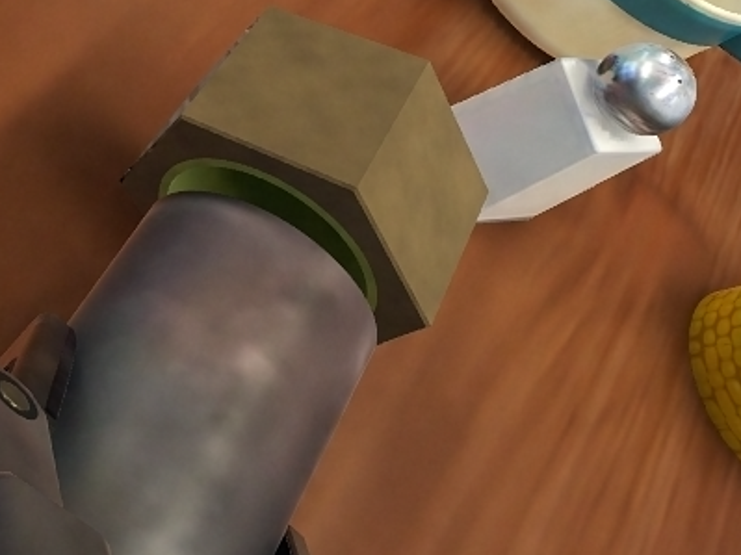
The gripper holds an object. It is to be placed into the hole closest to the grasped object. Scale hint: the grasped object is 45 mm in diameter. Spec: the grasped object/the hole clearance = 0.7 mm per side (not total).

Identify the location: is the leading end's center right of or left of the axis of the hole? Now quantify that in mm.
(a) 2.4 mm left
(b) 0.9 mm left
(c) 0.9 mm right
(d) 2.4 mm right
d
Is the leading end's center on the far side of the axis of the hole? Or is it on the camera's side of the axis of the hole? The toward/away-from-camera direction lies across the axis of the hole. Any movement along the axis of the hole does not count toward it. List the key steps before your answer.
Leading end at (255, 283), hole at (261, 249)
Gap along the axis ≈ 18.4 mm
Pushed straight in, it lands at (301, 208)
Its miss has a component of 56.6 px towards the camera
Scale that way ≈ 2.69 px/mm
Offset = 56.6 / 2.69 = 21.0 mm
=> Camera's side
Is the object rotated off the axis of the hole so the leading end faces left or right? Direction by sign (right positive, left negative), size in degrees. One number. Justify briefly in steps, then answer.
Leading end at (255, 283)
30 mm back along its center line: (164, 434)
If it were straight, that would be at (163, 434)
The difference has a component of 0.7 px right
At about 6.69 px/mm, that's 0.7 / 6.69 = 0.1 mm
Its tail end leans asin(0.1 / 30) = 0° that way
=> 0
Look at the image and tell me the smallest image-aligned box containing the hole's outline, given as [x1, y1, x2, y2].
[166, 166, 366, 326]
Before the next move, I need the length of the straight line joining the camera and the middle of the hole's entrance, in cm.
18.6 cm
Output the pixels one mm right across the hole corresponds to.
4.9
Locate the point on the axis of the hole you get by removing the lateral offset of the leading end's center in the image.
(217, 320)
